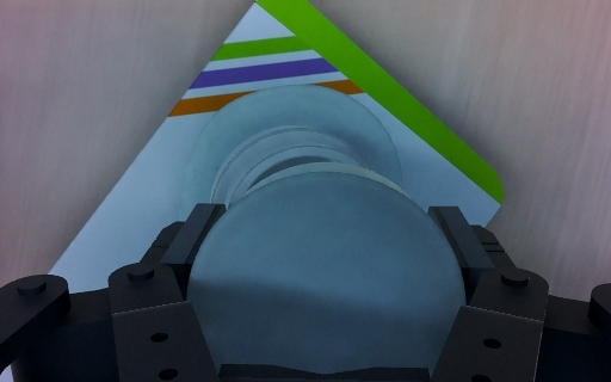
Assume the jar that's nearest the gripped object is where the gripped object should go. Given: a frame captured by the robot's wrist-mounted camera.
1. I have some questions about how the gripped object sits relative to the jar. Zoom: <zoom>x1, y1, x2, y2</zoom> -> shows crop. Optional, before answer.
<zoom>140, 32, 490, 382</zoom>
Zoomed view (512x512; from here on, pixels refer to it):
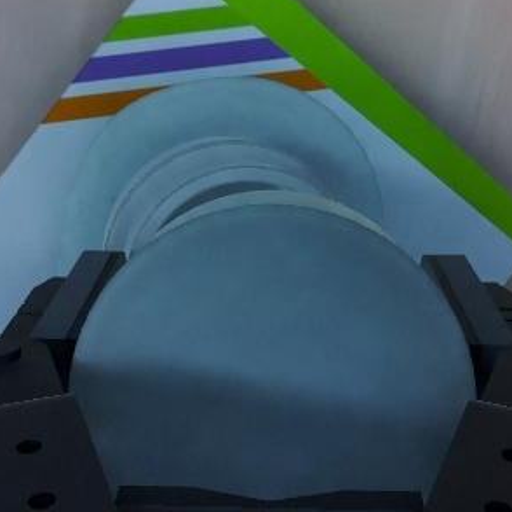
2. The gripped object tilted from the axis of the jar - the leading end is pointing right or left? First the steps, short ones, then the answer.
Leading end at (271, 362)
20 mm back along its center line: (270, 402)
If it were straight, that would be at (298, 404)
The difference has a component of 27.3 px left
At about 7.39 px/mm, that's 27.3 / 7.39 = 3.7 mm
Its tail end leans asin(3.7 / 20) = 11° that way, so its leading end points right
Answer: Right
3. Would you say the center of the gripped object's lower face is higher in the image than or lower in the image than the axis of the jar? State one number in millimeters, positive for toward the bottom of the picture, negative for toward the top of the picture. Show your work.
Leading end at (271, 362), jar at (247, 287)
Gap along the axis ≈ 24.7 mm
Pushed straight on, it lands at (246, 324)
Its miss has a component of 36.6 px toward the bottom of the picture
Scale that way ≈ 5.42 px/mm
Offset = 36.6 / 5.42 = 6.8 mm
Answer: 6.8
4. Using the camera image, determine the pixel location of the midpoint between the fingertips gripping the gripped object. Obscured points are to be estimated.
(272, 311)
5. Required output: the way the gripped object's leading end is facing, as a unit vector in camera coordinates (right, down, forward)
[0.04, -0.12, 0.99]
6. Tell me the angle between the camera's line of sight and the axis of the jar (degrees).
15 degrees
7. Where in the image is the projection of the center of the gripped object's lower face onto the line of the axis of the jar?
(271, 319)
